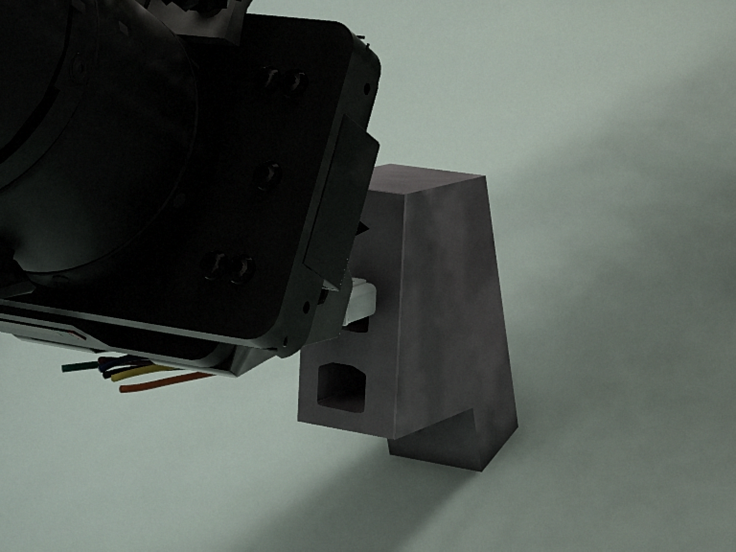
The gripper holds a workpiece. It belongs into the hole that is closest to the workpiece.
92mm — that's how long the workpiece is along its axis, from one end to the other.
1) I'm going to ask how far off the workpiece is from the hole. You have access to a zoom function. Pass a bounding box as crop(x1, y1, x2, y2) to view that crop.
crop(300, 230, 430, 360)
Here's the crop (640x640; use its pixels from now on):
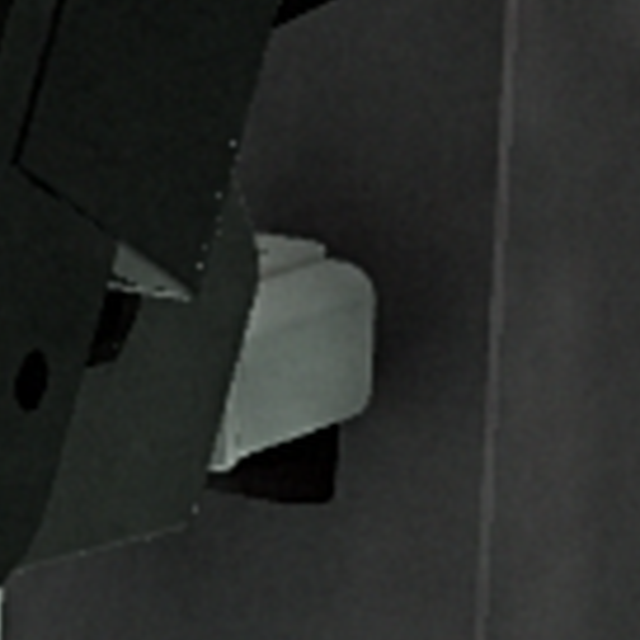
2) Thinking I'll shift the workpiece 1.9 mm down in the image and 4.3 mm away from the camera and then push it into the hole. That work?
Yes. It's already straight, so go ahead.
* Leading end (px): [277, 321]
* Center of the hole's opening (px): [221, 378]
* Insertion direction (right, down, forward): [0.49, -0.14, 0.86]
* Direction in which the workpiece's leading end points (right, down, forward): [0.49, -0.16, 0.86]
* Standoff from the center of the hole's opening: 0.4 mm
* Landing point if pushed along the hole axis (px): [281, 320]
